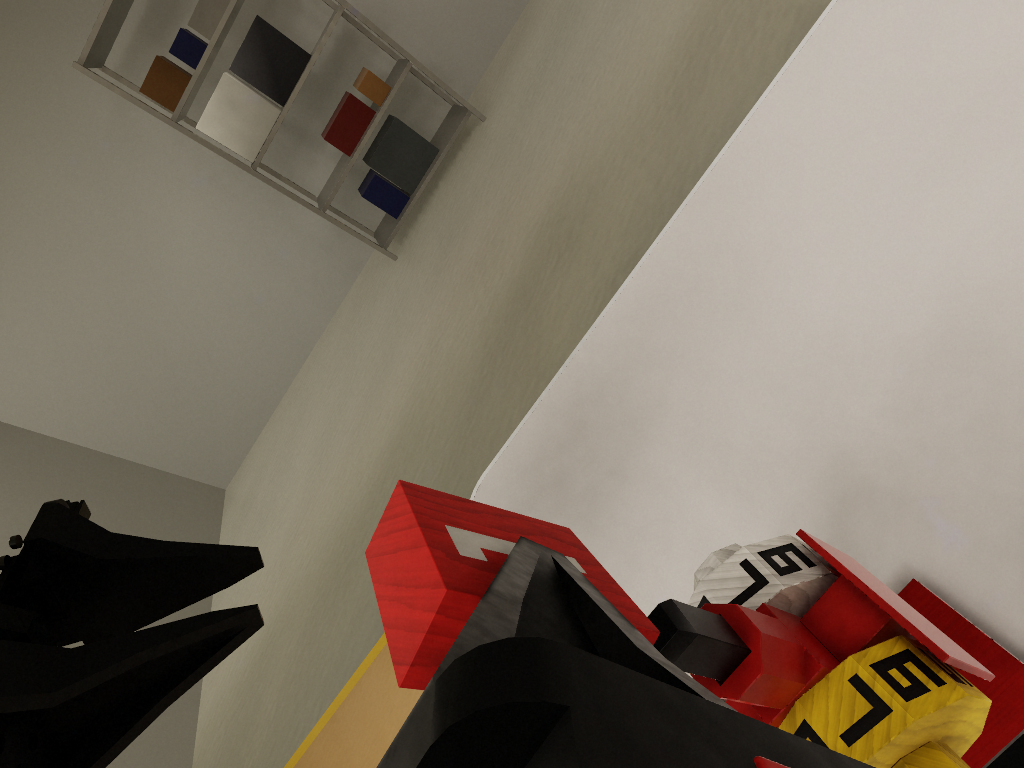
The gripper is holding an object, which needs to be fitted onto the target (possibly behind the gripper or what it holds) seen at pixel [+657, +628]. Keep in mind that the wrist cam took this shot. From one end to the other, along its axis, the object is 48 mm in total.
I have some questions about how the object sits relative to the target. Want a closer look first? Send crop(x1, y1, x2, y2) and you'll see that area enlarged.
crop(440, 470, 700, 730)
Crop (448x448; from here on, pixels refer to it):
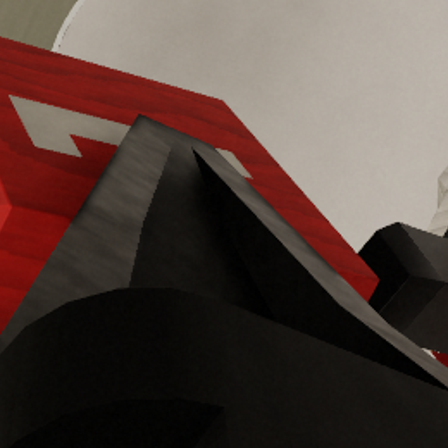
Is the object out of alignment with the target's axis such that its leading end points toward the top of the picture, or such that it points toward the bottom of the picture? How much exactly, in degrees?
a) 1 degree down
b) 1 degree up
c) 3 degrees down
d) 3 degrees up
d
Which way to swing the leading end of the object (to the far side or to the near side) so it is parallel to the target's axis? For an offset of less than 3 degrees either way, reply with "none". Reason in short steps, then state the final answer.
If it were straight, the object would be seen about 44° from end-on
It's seen about 50° from end-on
Its rear end leans 50 - 44 = 6° to the far side, so its leading end points to the near side
Answer: Far side
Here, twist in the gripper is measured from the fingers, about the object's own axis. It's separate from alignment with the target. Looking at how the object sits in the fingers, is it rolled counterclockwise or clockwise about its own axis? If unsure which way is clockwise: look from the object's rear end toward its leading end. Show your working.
Across its leading end, its midline runs from (228, 299) to (292, 177)
Square in the fingers, that would run from (222, 289) to (298, 186)
So it's rolled about 10° counterclockwise
Answer: Counterclockwise
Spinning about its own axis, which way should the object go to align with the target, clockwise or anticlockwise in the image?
It should go clockwise.
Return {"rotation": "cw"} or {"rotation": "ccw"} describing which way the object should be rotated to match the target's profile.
{"rotation": "cw"}
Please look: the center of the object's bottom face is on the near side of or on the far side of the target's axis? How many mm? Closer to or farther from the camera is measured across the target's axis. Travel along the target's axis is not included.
0.0 mm
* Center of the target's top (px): (375, 272)
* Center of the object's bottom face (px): (259, 238)
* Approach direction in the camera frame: [0.75, 0.40, 0.53]
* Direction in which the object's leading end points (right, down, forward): [0.83, 0.34, 0.45]
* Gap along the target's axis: 24.7 mm
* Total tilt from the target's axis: 7 degrees
